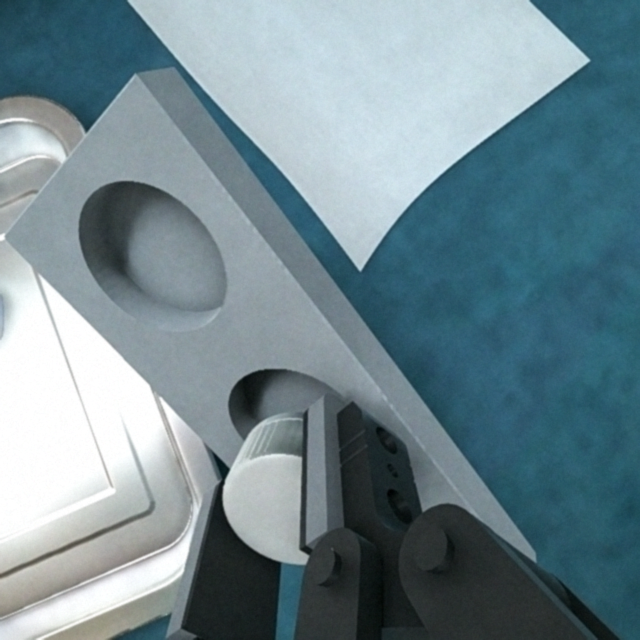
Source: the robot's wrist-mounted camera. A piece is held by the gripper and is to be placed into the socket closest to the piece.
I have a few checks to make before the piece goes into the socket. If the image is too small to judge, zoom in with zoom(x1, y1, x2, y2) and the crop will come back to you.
zoom(170, 290, 470, 590)
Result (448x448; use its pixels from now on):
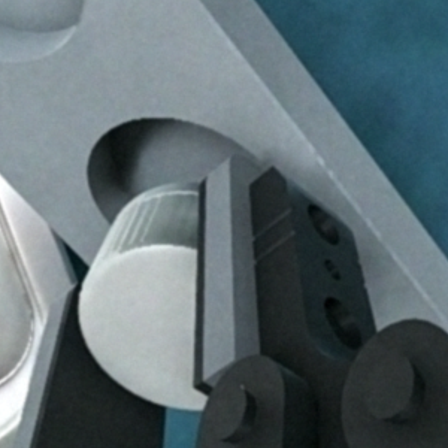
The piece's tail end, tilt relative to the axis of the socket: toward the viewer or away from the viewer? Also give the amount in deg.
Toward, 14.5°
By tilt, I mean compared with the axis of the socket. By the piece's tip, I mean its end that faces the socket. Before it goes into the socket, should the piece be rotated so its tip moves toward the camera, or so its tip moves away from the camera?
It should be rotated so its tip moves toward the camera.
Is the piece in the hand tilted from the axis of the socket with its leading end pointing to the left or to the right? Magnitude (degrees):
Left, 2.3°
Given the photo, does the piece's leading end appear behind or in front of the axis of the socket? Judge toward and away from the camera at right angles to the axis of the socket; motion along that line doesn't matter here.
Behind
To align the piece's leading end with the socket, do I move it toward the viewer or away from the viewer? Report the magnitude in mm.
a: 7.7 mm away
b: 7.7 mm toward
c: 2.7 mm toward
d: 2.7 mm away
c
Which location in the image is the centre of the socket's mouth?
[184, 202]
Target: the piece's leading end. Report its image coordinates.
[199, 264]
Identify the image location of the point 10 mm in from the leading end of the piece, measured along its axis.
[186, 304]
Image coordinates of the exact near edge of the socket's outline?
[213, 129]
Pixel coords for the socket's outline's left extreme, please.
[88, 159]
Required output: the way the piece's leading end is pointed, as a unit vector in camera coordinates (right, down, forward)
[0.17, -0.34, 0.93]
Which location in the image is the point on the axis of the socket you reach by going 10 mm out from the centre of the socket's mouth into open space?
[165, 244]
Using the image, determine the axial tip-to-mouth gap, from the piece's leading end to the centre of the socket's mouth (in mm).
8.9 mm
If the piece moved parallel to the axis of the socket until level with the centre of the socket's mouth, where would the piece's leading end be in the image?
[214, 225]
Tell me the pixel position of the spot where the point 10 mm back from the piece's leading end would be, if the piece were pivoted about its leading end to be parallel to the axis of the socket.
[179, 313]
